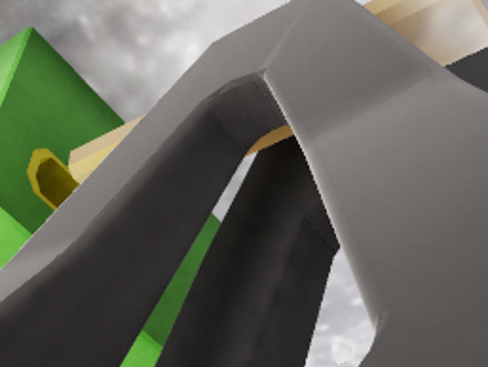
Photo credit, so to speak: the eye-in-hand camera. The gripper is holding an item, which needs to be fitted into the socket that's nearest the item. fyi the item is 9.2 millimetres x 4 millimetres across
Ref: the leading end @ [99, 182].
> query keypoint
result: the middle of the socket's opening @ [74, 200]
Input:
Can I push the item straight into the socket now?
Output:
Not yet. Tilt the item's back end 3.8° toward the top of the picture and 4.8° to the far side, pivoting on its leading end. Twist it 9.3° clockwise, as seen from its back end. Then push it straight in.
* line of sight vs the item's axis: 55.7°
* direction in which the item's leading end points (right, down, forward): [-0.85, 0.39, 0.36]
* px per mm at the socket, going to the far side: 5.0
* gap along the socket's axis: 0.0035 m
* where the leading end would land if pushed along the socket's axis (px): [74, 196]
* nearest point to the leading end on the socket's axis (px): [99, 186]
